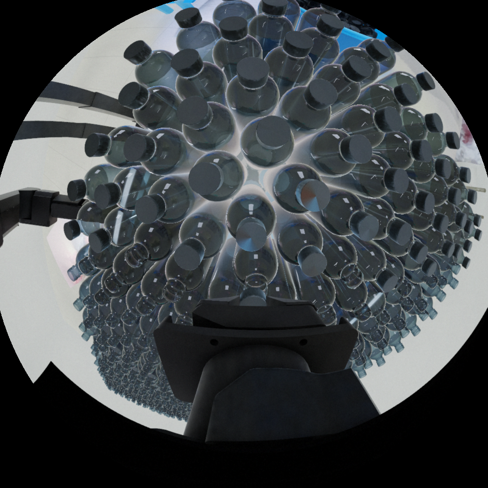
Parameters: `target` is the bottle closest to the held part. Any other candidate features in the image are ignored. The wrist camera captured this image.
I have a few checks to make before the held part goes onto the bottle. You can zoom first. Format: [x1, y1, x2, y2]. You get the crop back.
[200, 240, 300, 340]
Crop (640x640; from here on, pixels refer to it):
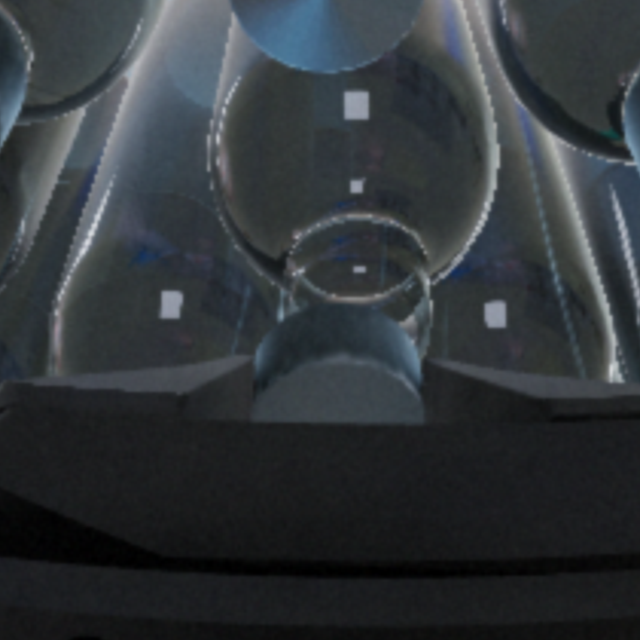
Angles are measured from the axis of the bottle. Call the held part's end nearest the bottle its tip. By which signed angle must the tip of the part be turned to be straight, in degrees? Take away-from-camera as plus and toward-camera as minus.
-7°
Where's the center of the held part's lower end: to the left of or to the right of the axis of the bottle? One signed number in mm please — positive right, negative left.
-3.9
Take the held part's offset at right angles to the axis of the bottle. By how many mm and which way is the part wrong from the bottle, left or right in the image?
3.9 mm left
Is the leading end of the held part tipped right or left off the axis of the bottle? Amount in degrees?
1° left
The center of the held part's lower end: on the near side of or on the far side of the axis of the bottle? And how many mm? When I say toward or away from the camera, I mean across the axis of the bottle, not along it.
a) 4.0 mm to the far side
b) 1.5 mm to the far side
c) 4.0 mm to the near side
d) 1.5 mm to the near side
a
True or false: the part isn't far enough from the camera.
False
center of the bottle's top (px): (359, 335)
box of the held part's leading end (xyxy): [253, 302, 419, 437]
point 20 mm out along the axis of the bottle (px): (361, 417)
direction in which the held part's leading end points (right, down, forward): [0.03, -0.29, 0.96]
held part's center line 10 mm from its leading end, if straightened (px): (336, 413)
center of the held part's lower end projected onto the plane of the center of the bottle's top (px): (336, 354)
